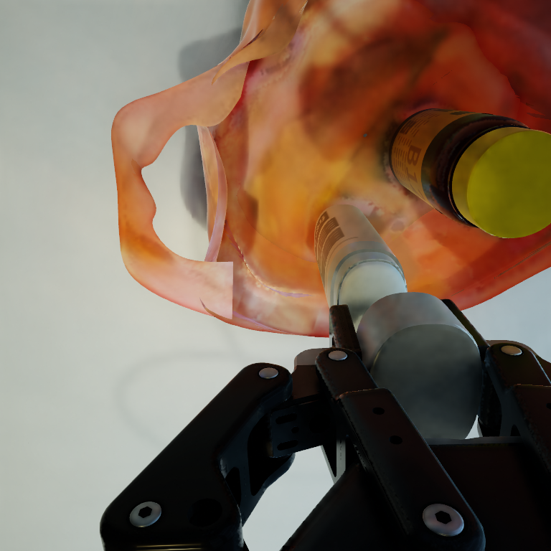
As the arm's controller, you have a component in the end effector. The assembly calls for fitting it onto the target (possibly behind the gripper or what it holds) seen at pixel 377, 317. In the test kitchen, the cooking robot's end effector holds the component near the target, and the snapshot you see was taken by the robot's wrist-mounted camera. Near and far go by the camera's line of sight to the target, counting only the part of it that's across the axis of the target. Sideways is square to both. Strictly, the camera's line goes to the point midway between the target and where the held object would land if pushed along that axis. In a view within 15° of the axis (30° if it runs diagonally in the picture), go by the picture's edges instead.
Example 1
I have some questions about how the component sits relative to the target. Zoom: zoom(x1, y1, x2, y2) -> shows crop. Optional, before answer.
zoom(240, 230, 480, 470)
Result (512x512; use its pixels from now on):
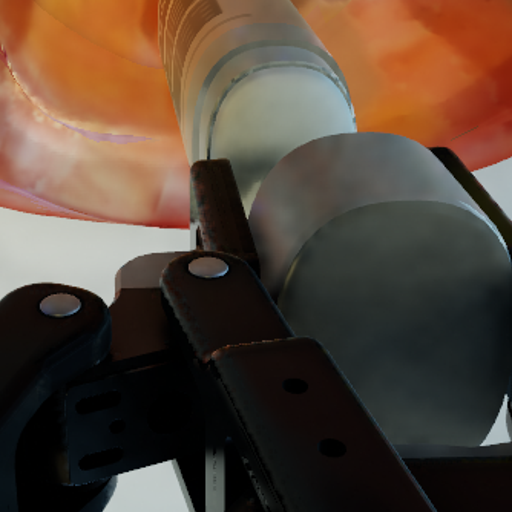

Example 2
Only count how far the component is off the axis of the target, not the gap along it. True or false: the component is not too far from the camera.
True

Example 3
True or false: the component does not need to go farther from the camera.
False

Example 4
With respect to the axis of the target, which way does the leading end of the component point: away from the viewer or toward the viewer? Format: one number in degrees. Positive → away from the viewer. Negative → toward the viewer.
1

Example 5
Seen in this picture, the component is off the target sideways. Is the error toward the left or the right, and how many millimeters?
Toward the right, 2.3 mm
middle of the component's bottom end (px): (350, 271)
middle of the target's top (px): (292, 186)
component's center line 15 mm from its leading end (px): (380, 328)
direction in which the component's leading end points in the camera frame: [0.00, -0.34, 0.94]
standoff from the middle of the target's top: 36.2 mm
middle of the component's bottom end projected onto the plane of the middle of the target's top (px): (296, 167)
